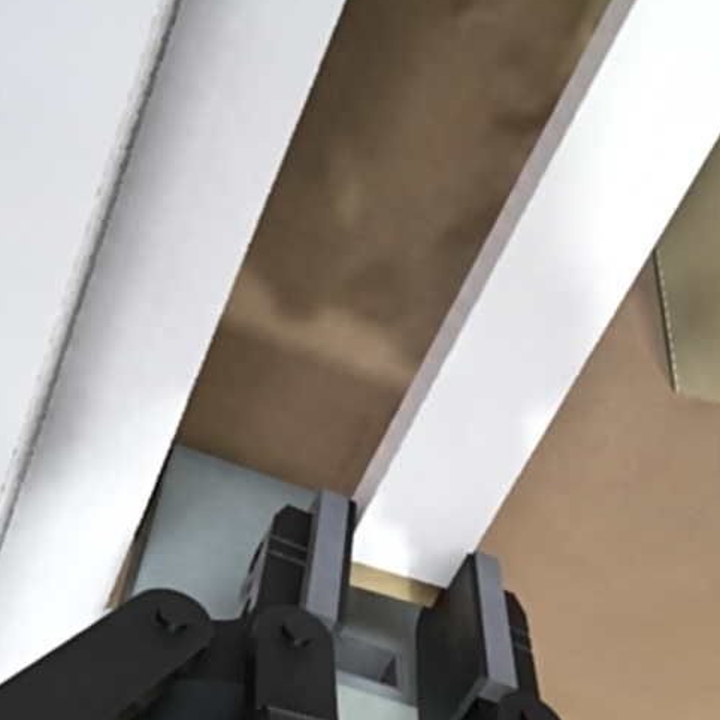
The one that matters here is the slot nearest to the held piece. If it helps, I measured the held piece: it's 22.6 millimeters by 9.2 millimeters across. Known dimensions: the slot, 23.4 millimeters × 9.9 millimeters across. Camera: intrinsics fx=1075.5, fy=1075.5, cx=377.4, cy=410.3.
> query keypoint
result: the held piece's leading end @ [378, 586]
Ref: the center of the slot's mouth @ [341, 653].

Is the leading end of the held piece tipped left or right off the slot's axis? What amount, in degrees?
1 degree left
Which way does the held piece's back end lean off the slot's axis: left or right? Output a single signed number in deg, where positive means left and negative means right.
-1
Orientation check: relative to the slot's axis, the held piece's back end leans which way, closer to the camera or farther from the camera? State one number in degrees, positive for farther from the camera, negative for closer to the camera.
2
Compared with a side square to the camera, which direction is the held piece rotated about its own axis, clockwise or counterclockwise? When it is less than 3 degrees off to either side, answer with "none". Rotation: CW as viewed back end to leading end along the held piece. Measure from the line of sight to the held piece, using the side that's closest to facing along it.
counterclockwise
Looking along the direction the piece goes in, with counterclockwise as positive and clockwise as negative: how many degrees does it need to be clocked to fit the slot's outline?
-6°
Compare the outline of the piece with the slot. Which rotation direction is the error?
Counterclockwise
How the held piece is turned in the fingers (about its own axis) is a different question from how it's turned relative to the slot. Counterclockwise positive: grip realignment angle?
-8°
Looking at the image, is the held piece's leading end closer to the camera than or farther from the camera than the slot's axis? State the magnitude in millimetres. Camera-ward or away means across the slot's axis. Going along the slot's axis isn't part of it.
1.6 mm farther
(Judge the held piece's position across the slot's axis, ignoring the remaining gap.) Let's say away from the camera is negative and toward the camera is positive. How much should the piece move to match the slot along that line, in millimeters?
+1.6 mm
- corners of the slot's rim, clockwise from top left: [286, 619], [395, 654], [397, 688], [283, 652]
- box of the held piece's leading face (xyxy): [322, 562, 433, 609]
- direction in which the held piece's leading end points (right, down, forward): [-0.42, 0.82, 0.39]
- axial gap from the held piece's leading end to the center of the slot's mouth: 16.5 mm
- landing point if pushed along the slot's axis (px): [345, 649]
